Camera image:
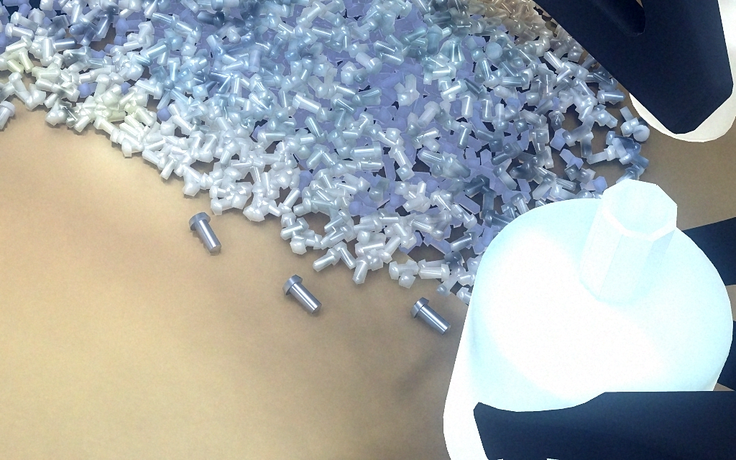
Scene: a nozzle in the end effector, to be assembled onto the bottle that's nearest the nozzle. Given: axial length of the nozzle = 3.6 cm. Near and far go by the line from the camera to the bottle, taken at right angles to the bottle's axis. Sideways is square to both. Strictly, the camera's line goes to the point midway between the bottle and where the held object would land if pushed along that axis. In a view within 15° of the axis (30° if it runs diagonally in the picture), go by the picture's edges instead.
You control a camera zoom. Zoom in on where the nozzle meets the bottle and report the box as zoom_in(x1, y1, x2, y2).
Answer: zoom_in(376, 0, 736, 360)
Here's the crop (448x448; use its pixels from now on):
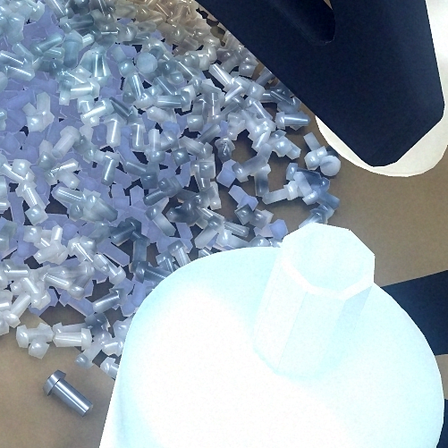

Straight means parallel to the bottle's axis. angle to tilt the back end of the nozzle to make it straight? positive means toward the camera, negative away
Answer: +4°

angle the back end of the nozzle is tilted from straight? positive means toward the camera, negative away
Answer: -4°
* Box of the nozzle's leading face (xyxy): [315, 77, 445, 176]
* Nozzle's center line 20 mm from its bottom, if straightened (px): (422, 13)

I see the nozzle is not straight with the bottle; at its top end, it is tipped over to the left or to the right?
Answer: It is tipped to the right.

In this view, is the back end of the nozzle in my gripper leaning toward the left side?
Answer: No
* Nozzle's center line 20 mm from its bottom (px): (436, 10)
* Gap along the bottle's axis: 21 mm
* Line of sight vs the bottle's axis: 42 degrees
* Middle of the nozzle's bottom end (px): (380, 126)
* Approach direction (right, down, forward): [-0.12, 0.61, 0.78]
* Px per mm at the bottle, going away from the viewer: 5.7
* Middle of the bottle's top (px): (328, 260)

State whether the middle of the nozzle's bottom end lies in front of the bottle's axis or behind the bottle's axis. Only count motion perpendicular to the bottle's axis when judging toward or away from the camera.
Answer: Behind

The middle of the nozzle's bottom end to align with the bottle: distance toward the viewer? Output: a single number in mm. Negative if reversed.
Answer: 5
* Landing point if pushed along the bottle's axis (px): (339, 234)
